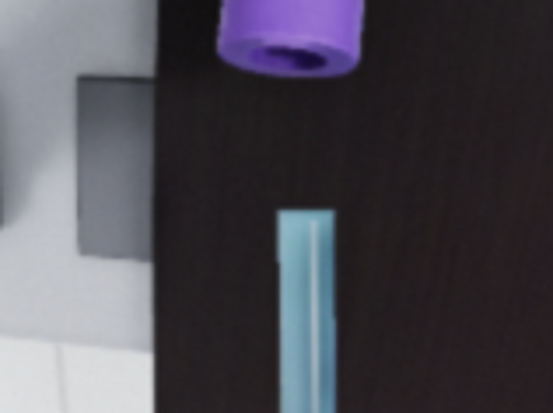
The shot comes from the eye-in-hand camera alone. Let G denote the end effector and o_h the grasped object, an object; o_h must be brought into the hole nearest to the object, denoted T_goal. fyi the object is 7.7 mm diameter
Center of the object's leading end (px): (306, 211)
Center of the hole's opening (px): (287, 58)
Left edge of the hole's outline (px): (246, 55)
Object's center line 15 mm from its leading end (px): (307, 317)
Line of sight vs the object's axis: 89 degrees
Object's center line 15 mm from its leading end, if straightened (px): (296, 317)
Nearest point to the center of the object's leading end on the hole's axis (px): (273, 208)
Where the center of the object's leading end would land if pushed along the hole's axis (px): (320, 61)
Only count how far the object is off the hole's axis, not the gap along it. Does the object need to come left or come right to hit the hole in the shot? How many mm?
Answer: Left, 5 mm
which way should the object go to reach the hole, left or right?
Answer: left
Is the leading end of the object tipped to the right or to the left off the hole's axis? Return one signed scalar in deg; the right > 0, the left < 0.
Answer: -6
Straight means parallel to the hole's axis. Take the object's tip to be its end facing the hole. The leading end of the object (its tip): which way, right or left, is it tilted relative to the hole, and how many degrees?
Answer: Left, 6°
